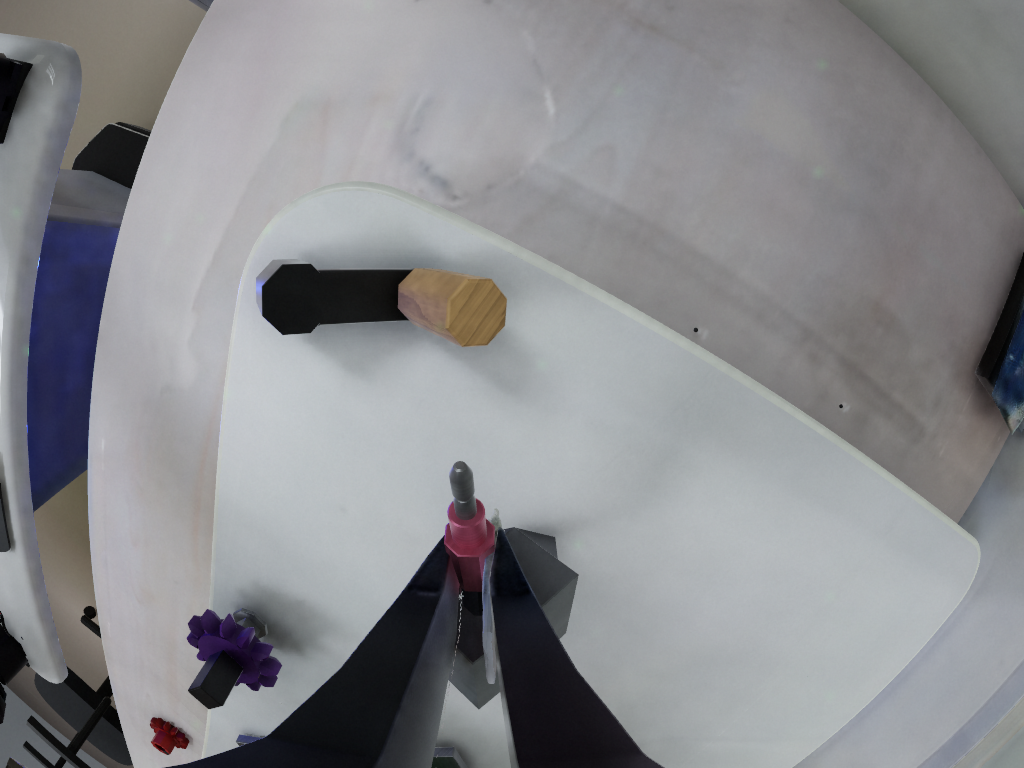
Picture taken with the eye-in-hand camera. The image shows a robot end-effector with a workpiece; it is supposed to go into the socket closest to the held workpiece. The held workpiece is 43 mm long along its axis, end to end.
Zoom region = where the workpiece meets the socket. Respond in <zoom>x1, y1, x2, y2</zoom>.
<zoom>380, 470, 600, 690</zoom>
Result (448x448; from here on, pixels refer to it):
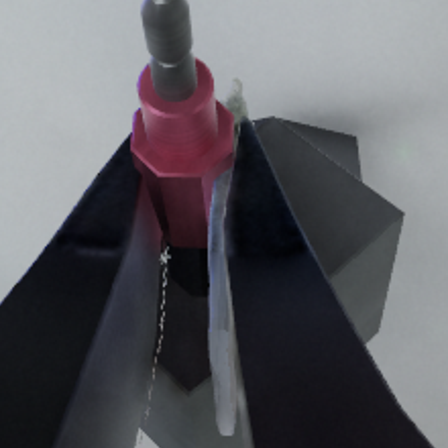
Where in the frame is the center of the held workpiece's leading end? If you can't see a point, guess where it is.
(193, 208)
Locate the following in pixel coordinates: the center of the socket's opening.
(215, 252)
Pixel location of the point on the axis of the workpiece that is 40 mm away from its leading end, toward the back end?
(165, 12)
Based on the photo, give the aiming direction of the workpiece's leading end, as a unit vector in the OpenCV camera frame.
[0.00, 0.72, 0.70]
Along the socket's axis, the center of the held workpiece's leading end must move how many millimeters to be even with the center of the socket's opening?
6 mm
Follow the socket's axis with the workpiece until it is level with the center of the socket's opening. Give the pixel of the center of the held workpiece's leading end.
(195, 236)
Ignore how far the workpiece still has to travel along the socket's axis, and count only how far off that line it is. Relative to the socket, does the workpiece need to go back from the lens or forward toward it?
Forward toward the lens, 2 mm.
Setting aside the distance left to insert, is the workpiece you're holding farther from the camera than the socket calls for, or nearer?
Farther
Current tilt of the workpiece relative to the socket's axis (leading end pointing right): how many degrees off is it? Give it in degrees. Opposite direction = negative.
2
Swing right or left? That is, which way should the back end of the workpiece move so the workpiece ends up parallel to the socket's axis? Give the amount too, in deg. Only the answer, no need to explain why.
Right, 2 deg
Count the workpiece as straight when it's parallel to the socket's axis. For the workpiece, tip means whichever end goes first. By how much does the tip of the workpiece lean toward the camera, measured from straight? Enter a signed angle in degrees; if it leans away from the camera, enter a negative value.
-11°
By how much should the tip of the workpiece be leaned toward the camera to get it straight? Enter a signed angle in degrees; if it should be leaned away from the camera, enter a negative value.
11°
